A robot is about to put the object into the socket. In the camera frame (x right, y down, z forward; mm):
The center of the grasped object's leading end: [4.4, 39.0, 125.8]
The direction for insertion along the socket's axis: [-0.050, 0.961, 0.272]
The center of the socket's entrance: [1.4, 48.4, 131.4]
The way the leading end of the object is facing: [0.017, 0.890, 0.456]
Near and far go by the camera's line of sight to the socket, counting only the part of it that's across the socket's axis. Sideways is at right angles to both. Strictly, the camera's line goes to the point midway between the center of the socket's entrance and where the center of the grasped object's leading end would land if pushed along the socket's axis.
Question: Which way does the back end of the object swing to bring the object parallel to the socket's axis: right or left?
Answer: right

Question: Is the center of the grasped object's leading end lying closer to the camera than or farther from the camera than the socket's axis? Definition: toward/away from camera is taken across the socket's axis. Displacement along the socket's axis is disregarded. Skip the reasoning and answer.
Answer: closer

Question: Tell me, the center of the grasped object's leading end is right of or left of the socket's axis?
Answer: right

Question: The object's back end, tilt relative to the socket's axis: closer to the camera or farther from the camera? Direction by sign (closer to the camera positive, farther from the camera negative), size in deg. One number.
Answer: 12
